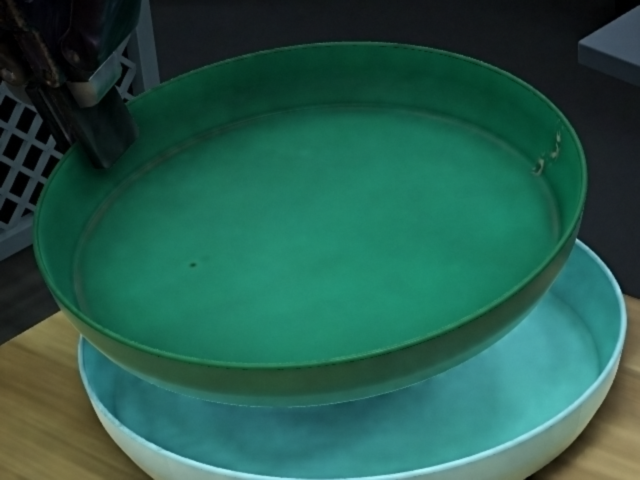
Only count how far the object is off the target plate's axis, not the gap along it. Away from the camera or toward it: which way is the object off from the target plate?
away
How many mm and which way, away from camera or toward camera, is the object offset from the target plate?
9.5 mm away from the camera.
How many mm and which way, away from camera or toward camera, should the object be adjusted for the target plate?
9.5 mm toward the camera.
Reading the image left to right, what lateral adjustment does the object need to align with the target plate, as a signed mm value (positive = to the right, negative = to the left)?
+9.3 mm
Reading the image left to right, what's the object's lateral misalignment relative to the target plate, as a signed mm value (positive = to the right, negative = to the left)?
-9.3 mm
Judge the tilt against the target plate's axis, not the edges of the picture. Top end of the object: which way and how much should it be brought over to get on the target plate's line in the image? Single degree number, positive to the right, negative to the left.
2°
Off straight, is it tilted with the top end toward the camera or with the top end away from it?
Top toward
